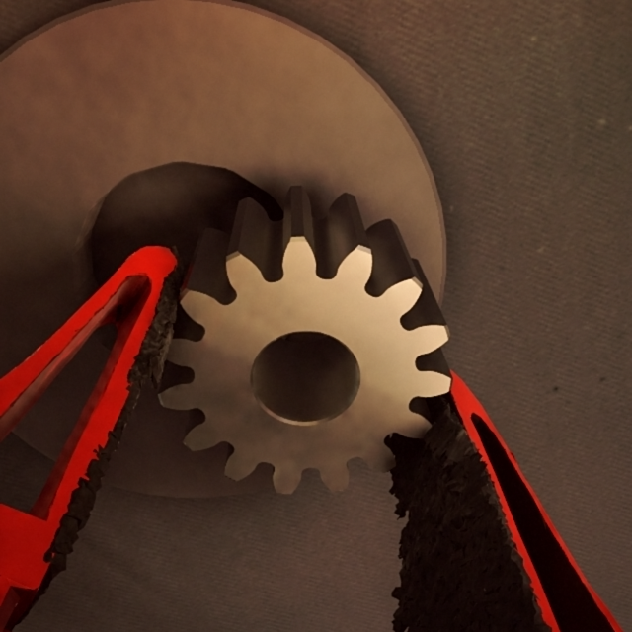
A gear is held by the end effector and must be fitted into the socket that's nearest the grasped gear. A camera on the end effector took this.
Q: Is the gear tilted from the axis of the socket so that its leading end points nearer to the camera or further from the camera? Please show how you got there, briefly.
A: If it were straight, the gear would be seen about 20° from end-on
It's seen about 25° from end-on
Its tail end leans 25 - 20 = 5° further from the camera, so its leading end points nearer to the camera
Answer: nearer

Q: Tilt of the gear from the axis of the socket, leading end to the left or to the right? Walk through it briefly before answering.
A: Leading end at (302, 303)
20 mm back along its center line: (304, 361)
If it were straight, that would be at (310, 348)
The difference has a component of 4.7 px to the left
At about 6.72 px/mm, that's 4.7 / 6.72 = 0.7 mm
Its tail end leans asin(0.7 / 20) = 2° that way, so its leading end points to the right
Answer: right

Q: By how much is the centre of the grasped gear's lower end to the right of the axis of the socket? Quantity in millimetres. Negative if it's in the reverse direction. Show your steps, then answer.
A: Leading end at (302, 303), socket at (191, 279)
Gap along the axis ≈ 12.6 mm
Pushed straight in, it lands at (298, 282)
Its miss has a component of 107.3 px to the right
Scale that way ≈ 5.28 px/mm
Offset = 107.3 / 5.28 = 20.3 mm
Answer: 20.3

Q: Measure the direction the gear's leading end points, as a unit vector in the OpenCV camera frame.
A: [-0.03, -0.44, 0.90]
